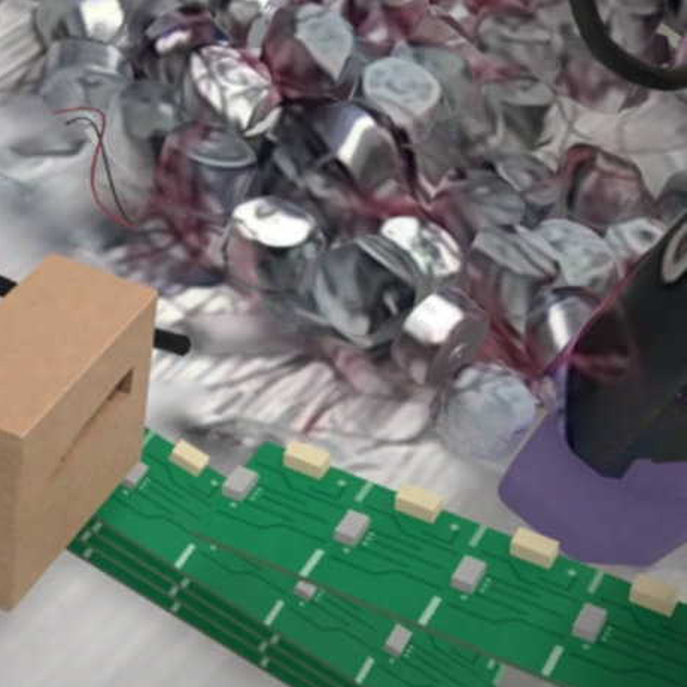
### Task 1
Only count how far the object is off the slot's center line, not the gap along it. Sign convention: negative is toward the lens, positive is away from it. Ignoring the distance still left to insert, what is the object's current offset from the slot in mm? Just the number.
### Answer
-4.2
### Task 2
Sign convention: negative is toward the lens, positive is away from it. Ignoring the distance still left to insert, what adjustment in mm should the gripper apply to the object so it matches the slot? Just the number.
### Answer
4.2
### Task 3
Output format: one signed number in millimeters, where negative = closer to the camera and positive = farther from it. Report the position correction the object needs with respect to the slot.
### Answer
4.2
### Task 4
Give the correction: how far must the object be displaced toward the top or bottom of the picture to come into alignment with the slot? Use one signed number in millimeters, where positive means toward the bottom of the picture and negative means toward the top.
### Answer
-0.8 mm
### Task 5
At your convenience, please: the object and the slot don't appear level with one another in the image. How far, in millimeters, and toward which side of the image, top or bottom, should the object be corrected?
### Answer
Toward the top, 0.8 mm
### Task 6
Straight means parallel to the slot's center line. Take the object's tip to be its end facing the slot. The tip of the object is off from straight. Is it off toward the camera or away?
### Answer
away
